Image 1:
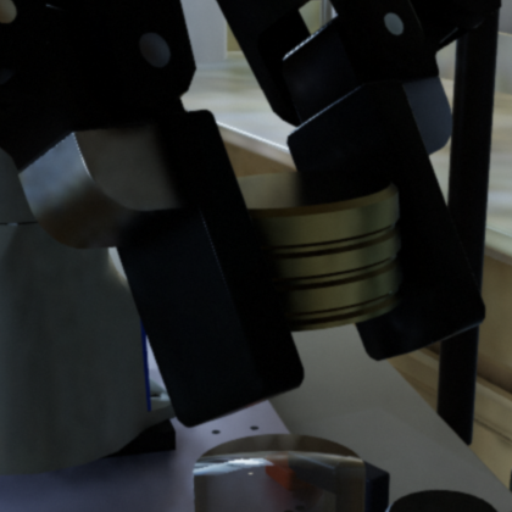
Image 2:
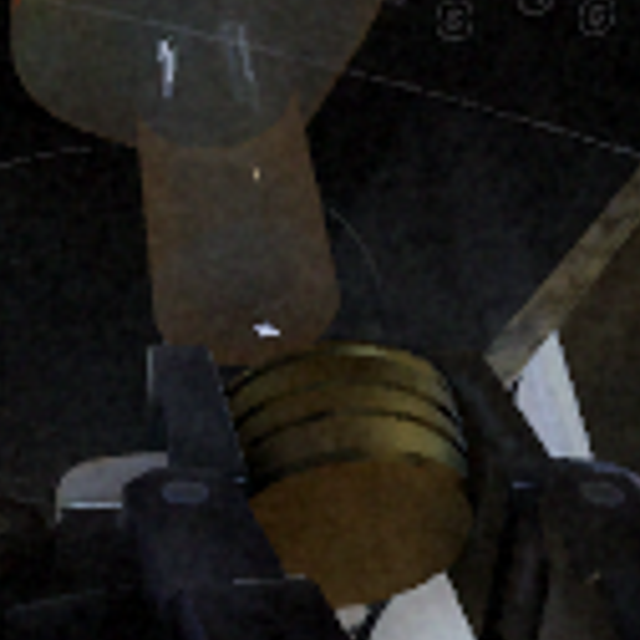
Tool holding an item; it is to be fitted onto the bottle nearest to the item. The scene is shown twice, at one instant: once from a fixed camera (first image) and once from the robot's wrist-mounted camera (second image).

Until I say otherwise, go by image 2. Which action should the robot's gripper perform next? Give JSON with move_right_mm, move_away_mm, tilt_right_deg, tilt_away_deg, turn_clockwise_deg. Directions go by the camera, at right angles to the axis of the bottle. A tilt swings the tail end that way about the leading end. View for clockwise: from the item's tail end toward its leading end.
{"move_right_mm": -8.0, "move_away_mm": 2.7, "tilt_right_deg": 0, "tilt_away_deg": 6, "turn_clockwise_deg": 0}
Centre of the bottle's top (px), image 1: (279, 468)
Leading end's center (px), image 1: (296, 302)
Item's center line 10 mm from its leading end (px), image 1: (291, 234)
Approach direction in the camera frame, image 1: [-0.04, 0.93, 0.37]
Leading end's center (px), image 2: (329, 428)
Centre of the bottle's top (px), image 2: (247, 308)
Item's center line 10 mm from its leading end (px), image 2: (340, 494)
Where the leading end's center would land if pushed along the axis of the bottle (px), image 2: (304, 286)
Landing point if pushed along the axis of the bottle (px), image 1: (295, 445)
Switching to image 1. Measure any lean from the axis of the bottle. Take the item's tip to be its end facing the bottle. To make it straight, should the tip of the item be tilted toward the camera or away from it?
The tip should be tilted 3° away from the camera.
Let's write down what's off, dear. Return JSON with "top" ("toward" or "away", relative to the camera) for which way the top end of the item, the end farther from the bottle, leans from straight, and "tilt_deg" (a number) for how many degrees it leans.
{"top": "away", "tilt_deg": 3}
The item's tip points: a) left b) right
b
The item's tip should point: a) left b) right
a
